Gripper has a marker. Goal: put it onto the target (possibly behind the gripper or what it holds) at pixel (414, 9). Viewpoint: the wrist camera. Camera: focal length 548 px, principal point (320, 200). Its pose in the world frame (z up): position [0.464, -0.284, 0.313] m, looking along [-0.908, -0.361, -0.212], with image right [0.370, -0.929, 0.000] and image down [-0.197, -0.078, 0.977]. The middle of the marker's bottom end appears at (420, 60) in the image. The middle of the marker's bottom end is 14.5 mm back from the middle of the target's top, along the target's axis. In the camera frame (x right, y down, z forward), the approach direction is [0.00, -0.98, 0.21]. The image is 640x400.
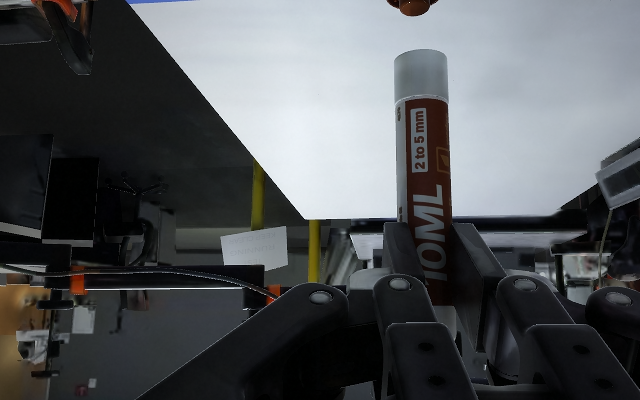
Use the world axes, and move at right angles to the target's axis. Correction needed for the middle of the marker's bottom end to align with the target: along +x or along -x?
+x
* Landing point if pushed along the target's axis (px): (418, 21)
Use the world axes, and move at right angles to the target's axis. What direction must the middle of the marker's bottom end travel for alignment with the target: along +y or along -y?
+y
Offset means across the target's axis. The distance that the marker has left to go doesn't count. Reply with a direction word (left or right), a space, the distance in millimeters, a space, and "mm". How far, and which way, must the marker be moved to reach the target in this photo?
left 1.1 mm
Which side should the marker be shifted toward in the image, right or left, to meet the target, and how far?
Left, 1.1 mm
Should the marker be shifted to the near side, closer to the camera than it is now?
Yes
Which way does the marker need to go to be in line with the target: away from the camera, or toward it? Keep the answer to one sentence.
It needs to go toward the camera.
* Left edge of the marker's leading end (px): (393, 62)
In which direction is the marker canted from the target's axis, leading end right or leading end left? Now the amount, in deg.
1 deg right
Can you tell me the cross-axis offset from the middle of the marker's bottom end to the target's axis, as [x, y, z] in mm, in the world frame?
[6.0, 5.2, 0.0]
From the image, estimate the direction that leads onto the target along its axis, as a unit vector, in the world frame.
[0.00, 0.00, -1.00]
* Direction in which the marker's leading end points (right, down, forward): [0.01, -0.98, 0.19]
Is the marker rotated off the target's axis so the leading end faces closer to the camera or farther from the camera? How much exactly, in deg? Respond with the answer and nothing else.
1 deg closer
